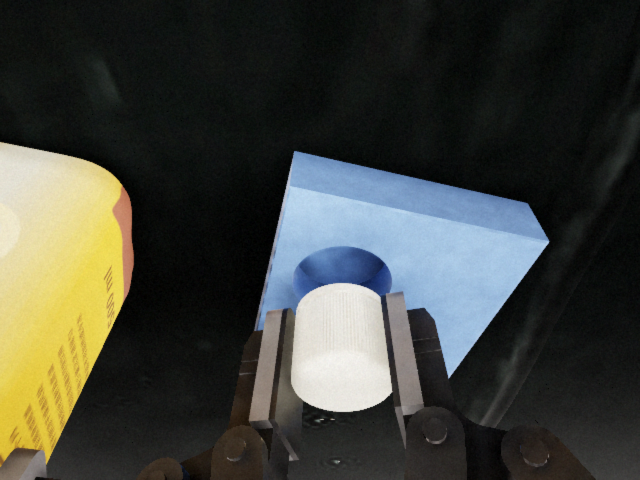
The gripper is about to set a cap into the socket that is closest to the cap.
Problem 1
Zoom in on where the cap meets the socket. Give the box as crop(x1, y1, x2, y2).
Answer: crop(220, 220, 420, 420)
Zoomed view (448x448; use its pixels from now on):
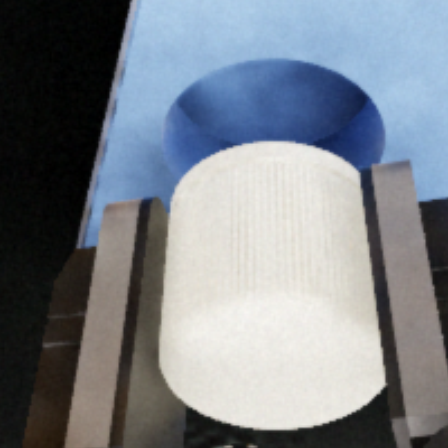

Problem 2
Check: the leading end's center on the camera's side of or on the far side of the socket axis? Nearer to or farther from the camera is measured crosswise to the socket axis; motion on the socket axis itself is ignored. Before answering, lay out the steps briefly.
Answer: Leading end at [272, 213], socket at [272, 143]
Gap along the axis ≈ 8.1 mm
Pushed straight in, it lands at [272, 171]
Its miss has a component of 27.8 px away from the camera
Scale that way ≈ 4.8 px/mm
Offset = 27.8 / 4.8 = 5.8 mm
Final answer: far side

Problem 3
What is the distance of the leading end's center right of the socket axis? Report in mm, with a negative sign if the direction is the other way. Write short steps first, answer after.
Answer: Leading end at [272, 213], socket at [272, 143]
Gap along the axis ≈ 8.1 mm
Pushed straight in, it lands at [272, 171]
Its miss has a component of 1.2 px left
Scale that way ≈ 6.85 px/mm
Offset = 1.2 / 6.85 = 0.2 mm
Final answer: -0.2

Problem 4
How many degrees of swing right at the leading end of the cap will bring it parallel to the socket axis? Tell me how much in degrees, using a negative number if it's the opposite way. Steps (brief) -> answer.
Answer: Leading end at [272, 213]
20 mm back along its center line: [275, 334]
If it were straight, that would be at [274, 334]
The difference has a component of 0.5 px right
At about 7.92 px/mm, that's 0.5 / 7.92 = 0.1 mm
Its rear end leans asin(0.1 / 20) = 0° that way
Final answer: 0

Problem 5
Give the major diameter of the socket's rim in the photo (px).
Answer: 224

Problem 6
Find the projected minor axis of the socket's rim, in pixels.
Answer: 159

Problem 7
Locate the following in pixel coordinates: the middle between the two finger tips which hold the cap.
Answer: [271, 260]

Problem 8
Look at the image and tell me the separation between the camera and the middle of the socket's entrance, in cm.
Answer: 14.7 cm
